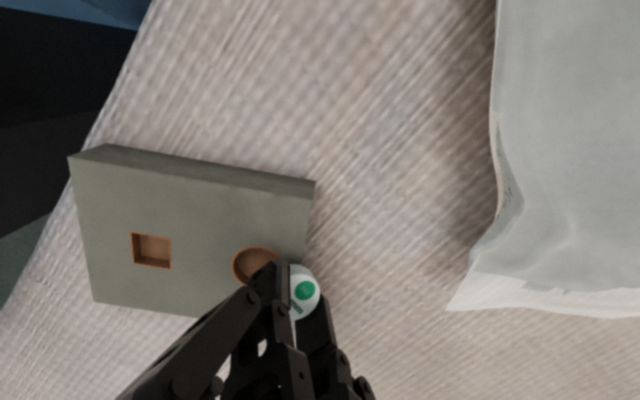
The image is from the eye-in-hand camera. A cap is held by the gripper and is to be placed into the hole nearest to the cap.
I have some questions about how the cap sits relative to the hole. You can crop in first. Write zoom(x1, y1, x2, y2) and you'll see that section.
zoom(210, 200, 410, 400)
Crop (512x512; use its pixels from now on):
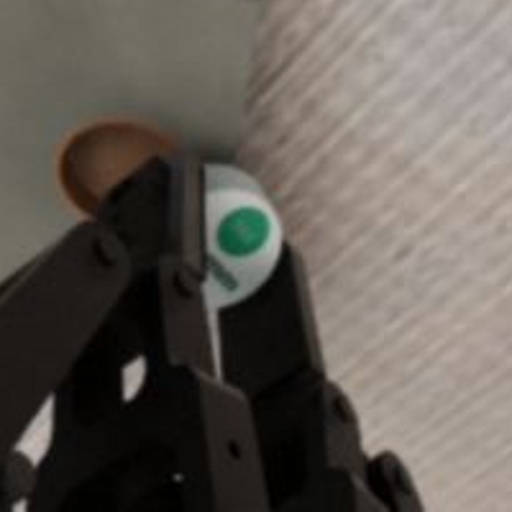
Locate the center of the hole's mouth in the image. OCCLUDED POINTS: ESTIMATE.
(124, 176)
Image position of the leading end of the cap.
(205, 222)
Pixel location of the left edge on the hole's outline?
(60, 161)
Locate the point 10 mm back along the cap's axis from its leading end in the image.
(215, 245)
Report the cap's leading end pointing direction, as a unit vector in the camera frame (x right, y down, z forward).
[-0.32, -0.25, 0.92]
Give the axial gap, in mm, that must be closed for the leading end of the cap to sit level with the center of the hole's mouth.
6.9 mm
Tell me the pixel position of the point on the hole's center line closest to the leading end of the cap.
(117, 195)
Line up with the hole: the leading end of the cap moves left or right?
Left
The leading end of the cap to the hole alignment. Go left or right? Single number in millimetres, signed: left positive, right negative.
21.7
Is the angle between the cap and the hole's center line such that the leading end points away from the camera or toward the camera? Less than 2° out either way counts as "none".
Away
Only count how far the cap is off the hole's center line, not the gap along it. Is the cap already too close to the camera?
No
